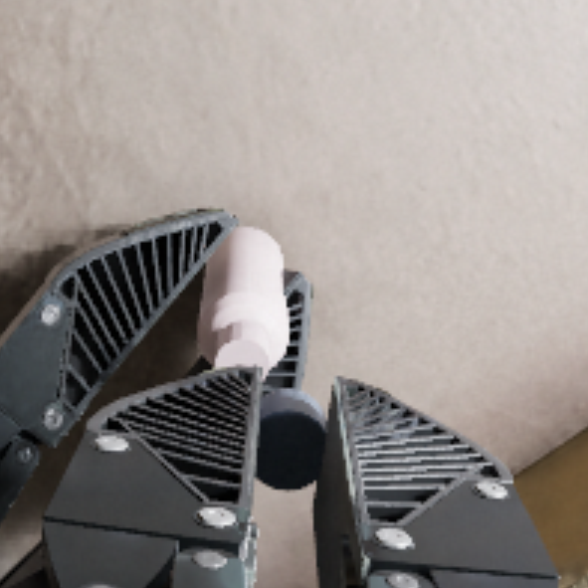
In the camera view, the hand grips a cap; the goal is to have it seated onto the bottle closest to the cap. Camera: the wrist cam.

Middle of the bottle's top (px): (242, 364)
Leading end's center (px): (286, 425)
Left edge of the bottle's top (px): (214, 364)
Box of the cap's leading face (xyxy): [247, 387, 326, 462]
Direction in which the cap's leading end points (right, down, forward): [-0.02, -0.22, 0.98]
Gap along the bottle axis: 2.6 cm
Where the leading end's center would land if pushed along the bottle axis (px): (283, 370)
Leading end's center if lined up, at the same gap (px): (241, 418)
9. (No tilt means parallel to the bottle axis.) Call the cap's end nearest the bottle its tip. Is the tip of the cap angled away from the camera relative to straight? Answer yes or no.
yes
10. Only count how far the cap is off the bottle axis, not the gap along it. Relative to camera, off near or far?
Far
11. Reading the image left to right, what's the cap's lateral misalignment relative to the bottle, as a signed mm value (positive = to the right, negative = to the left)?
+9 mm
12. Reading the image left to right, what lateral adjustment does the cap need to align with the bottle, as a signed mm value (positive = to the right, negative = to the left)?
-9 mm
